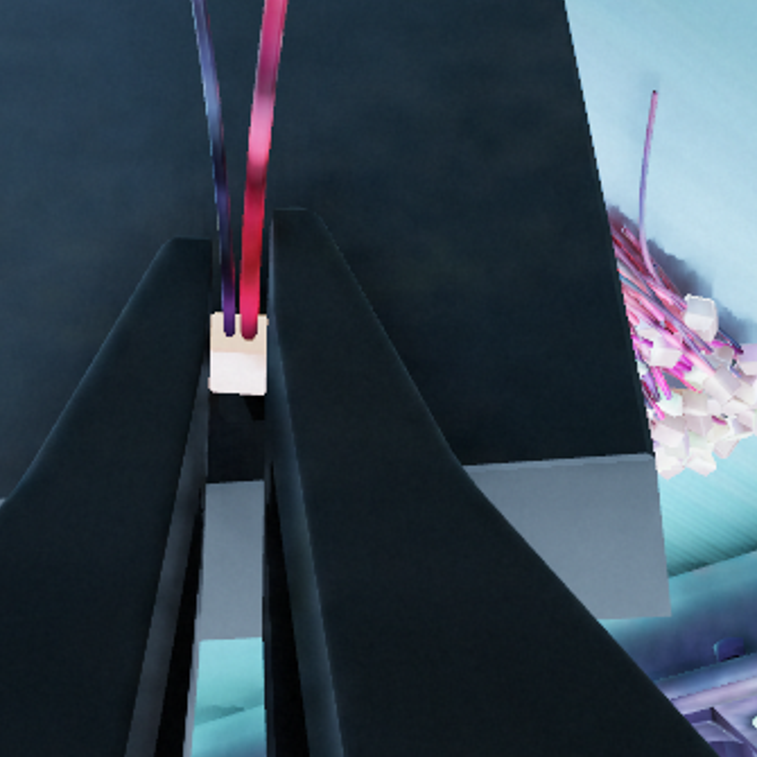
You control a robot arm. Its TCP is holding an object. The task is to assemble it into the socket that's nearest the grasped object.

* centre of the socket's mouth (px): (275, 371)
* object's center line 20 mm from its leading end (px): (241, 216)
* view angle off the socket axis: 30 deg
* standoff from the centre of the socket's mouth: 0.001 m
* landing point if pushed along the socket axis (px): (242, 381)

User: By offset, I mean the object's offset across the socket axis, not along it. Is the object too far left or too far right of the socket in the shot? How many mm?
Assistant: Left, 3 mm
